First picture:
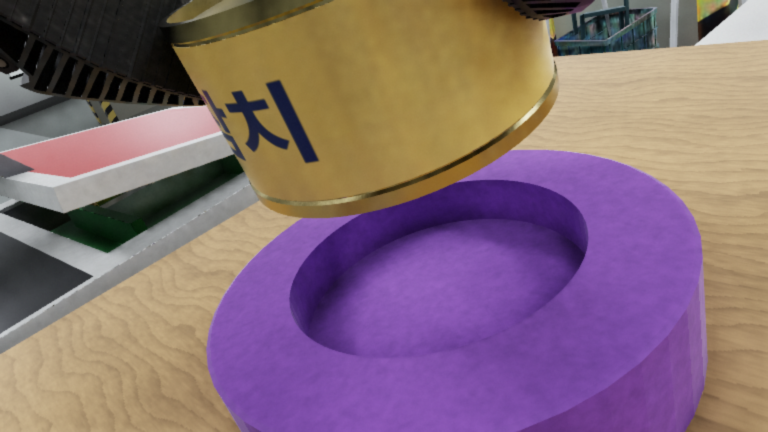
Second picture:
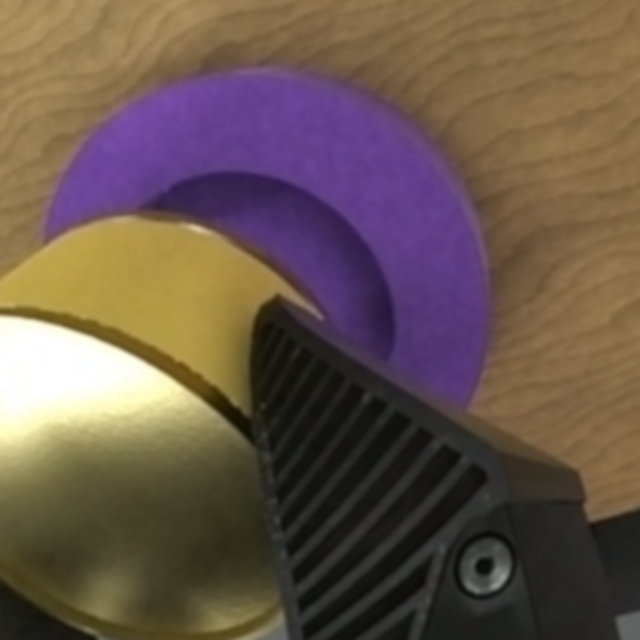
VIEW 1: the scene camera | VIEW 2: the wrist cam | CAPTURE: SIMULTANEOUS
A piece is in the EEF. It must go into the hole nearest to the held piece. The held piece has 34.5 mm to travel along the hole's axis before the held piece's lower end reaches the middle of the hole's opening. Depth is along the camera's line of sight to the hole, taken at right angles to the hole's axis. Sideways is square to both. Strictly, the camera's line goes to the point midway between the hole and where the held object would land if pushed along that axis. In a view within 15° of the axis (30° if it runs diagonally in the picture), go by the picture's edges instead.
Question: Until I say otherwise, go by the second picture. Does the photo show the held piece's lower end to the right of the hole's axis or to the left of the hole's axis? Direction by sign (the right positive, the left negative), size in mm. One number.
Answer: -3.8

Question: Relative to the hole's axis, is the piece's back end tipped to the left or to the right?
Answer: Right

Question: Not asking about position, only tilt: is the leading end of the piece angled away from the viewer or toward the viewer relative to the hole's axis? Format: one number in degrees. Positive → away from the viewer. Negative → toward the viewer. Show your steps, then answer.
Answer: If it were straight, the piece would be seen about 40° from end-on
It's seen about 42° from end-on
Its back end leans 42 - 40 = 2° away from the viewer, so its leading end points toward the viewer
=> -2
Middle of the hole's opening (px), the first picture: (430, 250)
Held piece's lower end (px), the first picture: (397, 121)
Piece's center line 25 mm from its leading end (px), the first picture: (358, 19)
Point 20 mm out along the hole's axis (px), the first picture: (409, 182)
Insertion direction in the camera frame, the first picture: [0.29, 0.85, 0.43]
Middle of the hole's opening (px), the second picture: (239, 324)
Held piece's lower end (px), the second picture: (167, 381)
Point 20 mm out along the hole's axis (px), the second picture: (208, 362)
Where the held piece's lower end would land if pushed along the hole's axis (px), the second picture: (228, 314)
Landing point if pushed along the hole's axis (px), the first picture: (434, 242)
